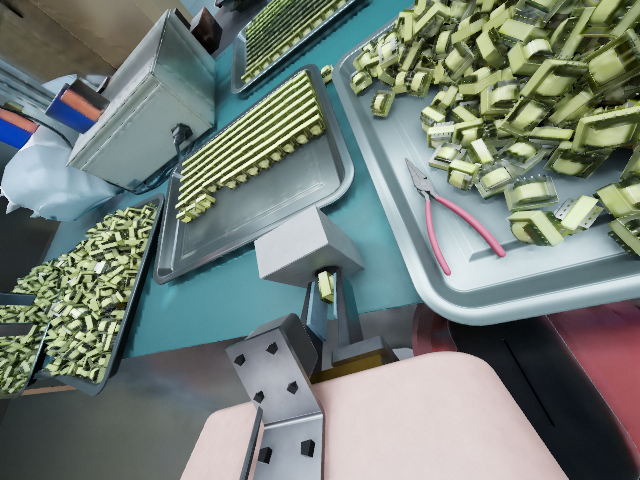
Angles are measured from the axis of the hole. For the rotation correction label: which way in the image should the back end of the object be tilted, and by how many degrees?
Right, 5°
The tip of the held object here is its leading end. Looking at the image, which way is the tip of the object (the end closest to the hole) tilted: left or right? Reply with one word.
right
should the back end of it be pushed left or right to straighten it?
right
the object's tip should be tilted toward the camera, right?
yes
